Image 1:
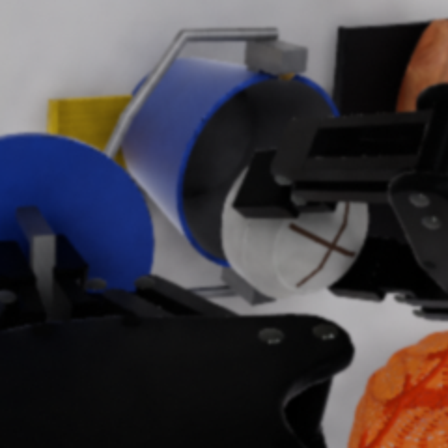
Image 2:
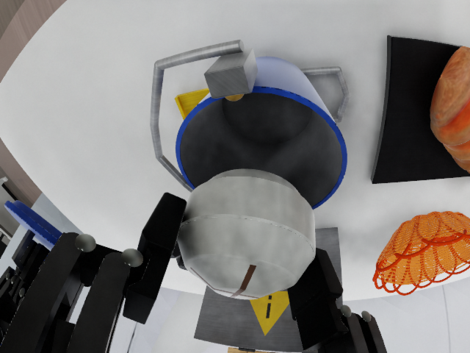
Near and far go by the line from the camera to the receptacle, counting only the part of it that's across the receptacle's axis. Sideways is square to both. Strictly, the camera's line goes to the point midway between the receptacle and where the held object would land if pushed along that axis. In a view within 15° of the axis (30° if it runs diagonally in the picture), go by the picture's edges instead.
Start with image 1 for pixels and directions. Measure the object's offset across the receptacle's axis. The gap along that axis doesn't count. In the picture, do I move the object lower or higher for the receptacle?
Move it higher in the picture.
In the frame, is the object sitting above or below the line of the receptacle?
Below
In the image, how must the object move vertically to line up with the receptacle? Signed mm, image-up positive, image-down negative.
+7.7 mm
